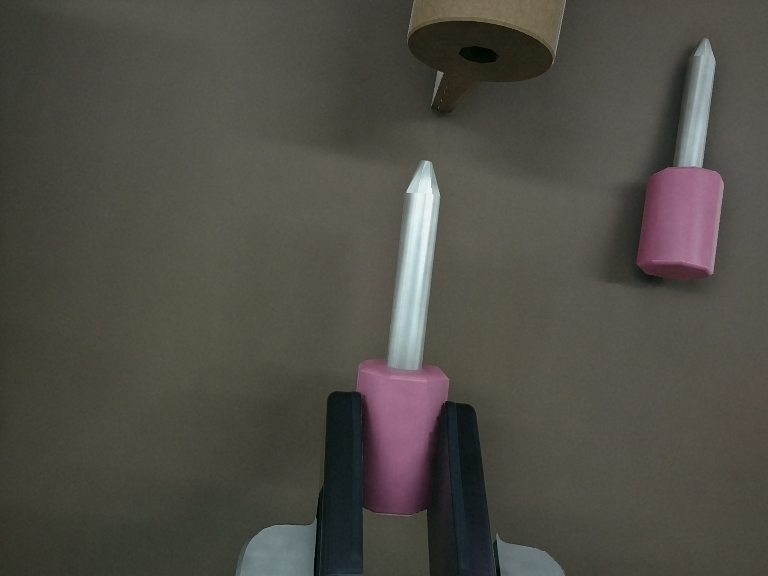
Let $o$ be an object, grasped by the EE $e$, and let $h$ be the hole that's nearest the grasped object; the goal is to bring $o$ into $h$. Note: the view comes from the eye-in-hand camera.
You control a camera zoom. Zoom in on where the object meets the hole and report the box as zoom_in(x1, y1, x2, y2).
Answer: zoom_in(280, 0, 650, 370)
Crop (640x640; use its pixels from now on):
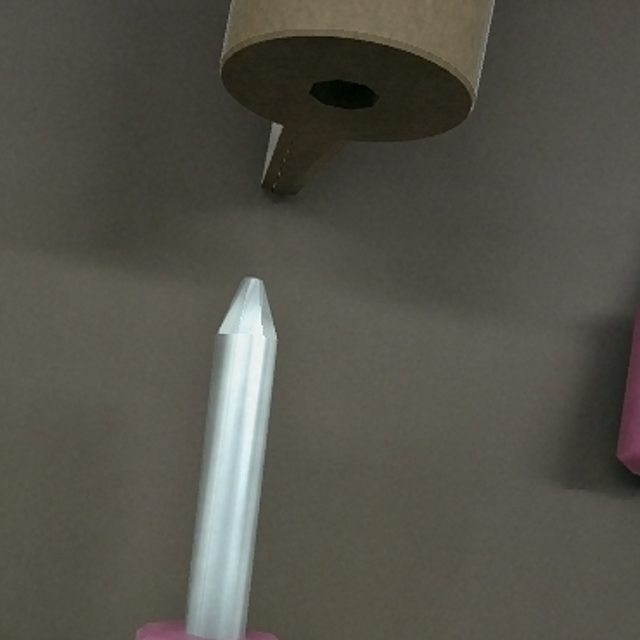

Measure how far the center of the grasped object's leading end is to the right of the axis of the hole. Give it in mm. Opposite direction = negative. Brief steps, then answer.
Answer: Leading end at [252, 278], hole at [343, 95]
Gap along the axis ≈ 23.8 mm
Pushed straight in, it lands at [290, 76]
Its miss has a component of 56.3 px to the left
Scale that way ≈ 8.49 px/mm
Offset = 56.3 / 8.49 = 6.6 mm
Answer: -6.6

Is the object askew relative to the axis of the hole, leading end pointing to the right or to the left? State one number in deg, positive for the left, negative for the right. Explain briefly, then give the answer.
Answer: Leading end at [252, 278]
30 mm back along its center line: [225, 531]
If it were straight, that would be at [205, 529]
The difference has a component of 19.3 px to the right
At about 8.44 px/mm, that's 19.3 / 8.44 = 2.3 mm
Its back end leans asin(2.3 / 30) = 4° that way, so its leading end points to the left
Answer: 4

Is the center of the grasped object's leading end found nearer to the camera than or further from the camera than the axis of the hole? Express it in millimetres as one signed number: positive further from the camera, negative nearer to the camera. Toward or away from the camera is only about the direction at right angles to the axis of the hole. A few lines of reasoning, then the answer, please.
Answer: Leading end at [252, 278], hole at [343, 95]
Gap along the axis ≈ 23.8 mm
Pushed straight in, it lands at [290, 76]
Its miss has a component of 10.0 px nearer to the camera
Scale that way ≈ 3.45 px/mm
Offset = 10.0 / 3.45 = 2.9 mm
Answer: -2.9
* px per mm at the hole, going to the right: 8.4
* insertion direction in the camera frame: [0.18, -0.98, -0.03]
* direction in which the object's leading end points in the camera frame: [0.11, -0.99, -0.04]
